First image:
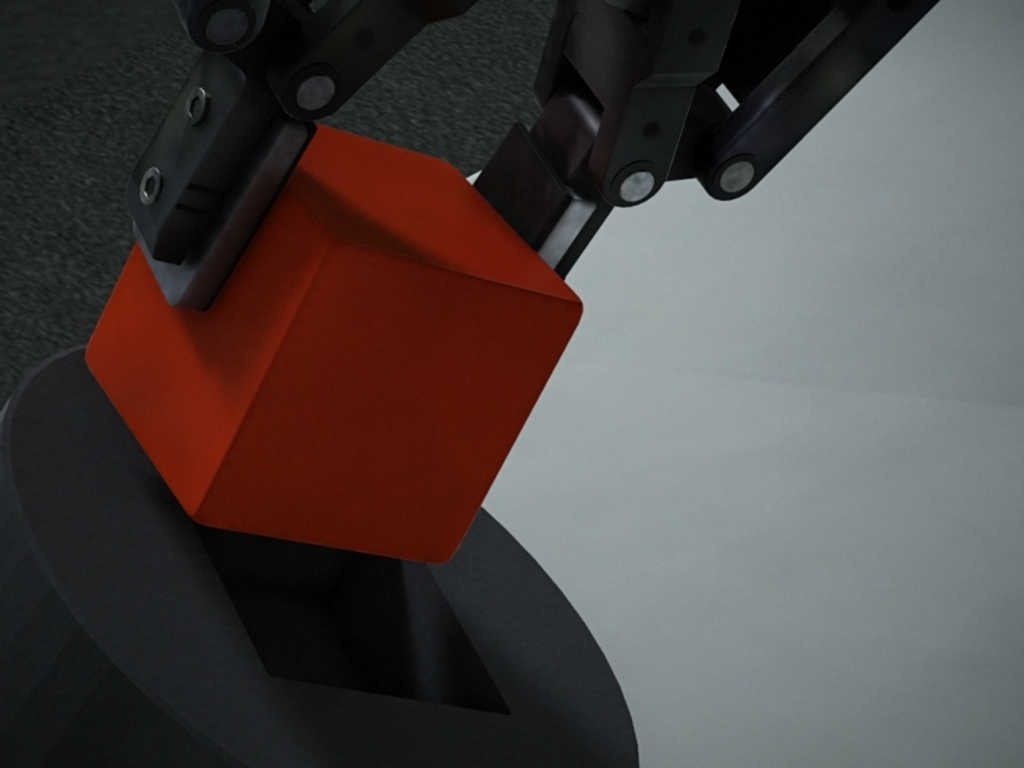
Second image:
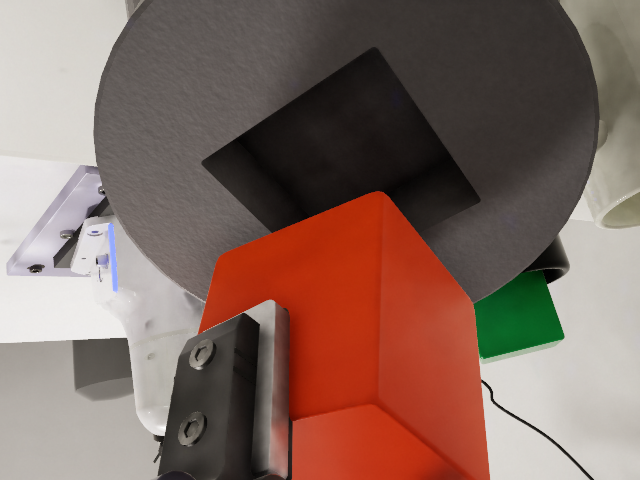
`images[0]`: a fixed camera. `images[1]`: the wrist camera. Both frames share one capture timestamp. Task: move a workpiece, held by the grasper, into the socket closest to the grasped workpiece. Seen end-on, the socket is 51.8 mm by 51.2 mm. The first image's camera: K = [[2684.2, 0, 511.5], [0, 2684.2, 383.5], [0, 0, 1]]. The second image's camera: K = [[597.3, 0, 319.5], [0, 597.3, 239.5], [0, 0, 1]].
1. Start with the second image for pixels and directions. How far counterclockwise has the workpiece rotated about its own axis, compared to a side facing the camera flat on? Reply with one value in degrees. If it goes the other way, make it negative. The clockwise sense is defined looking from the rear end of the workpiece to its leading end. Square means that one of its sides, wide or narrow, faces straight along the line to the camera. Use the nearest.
35
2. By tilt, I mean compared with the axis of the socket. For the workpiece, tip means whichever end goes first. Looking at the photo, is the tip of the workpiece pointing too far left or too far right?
It's pointing too far right.
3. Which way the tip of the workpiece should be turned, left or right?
It should be turned to the left.
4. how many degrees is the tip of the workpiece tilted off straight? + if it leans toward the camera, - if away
+7°
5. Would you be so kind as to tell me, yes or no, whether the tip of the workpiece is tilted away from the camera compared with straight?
No
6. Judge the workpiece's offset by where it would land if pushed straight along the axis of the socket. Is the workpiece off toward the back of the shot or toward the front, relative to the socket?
Toward the back
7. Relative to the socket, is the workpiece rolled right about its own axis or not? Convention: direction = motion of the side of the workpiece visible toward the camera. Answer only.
Yes
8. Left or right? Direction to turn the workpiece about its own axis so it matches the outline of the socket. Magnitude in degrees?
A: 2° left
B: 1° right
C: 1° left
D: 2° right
A
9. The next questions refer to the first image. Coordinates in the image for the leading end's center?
[263, 463]
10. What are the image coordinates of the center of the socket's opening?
[336, 586]
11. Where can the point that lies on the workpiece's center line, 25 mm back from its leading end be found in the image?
[329, 333]
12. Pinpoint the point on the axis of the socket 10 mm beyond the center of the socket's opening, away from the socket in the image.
[368, 542]
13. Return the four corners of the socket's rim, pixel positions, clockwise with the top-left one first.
[158, 455], [394, 507], [513, 715], [268, 676]
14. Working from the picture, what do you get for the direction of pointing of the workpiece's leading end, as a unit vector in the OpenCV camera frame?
[-0.45, 0.83, 0.32]
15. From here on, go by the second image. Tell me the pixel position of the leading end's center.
[348, 279]
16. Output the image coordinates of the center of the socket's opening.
[344, 182]
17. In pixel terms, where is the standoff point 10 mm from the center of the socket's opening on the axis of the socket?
[346, 207]
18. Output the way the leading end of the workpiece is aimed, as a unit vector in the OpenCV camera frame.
[0.08, -0.76, 0.65]
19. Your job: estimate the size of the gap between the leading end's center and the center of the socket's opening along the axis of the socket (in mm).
12.6
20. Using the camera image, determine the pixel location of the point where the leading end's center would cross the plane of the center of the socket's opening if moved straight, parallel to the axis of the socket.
[346, 246]
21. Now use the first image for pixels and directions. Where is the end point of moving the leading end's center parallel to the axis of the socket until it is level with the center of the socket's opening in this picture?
[223, 519]
